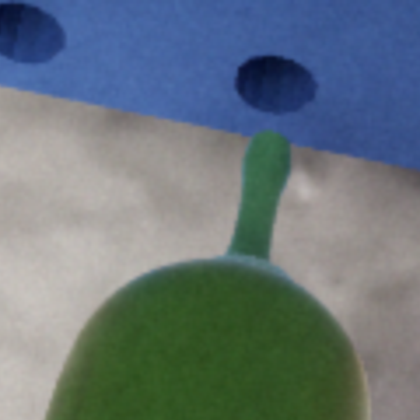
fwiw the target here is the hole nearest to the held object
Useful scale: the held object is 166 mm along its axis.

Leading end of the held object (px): (269, 148)
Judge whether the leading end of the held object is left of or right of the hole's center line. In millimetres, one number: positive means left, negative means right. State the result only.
-0.4
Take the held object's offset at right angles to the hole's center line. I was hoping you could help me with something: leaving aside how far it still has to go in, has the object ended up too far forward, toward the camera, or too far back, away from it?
forward
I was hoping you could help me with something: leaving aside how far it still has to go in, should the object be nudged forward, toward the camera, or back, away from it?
back
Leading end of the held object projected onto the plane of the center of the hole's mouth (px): (284, 54)
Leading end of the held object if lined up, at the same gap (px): (261, 178)
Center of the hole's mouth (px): (275, 85)
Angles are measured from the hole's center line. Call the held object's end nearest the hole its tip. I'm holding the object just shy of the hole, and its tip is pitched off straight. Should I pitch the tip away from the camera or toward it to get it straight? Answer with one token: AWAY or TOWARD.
TOWARD
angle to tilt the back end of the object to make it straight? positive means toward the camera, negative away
-15°
